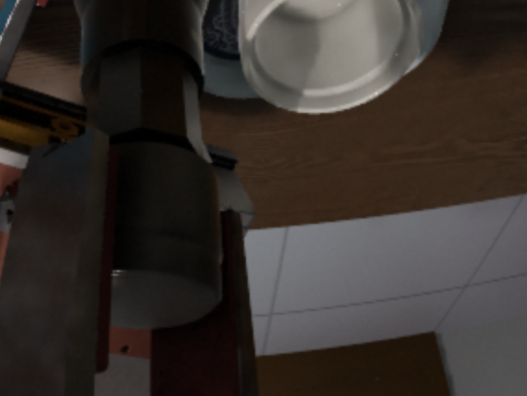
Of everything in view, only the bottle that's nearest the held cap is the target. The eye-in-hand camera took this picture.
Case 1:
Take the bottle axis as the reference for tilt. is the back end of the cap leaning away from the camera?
yes
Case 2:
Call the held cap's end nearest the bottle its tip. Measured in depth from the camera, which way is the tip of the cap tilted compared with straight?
Toward the camera
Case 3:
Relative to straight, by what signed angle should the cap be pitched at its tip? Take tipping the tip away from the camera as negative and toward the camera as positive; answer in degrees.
-3°
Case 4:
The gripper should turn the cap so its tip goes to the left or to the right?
So the tip goes to the left.
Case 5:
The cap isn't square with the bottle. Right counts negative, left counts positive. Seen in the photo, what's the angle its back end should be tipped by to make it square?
-2°
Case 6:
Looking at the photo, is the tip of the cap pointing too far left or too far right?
It's pointing too far right.
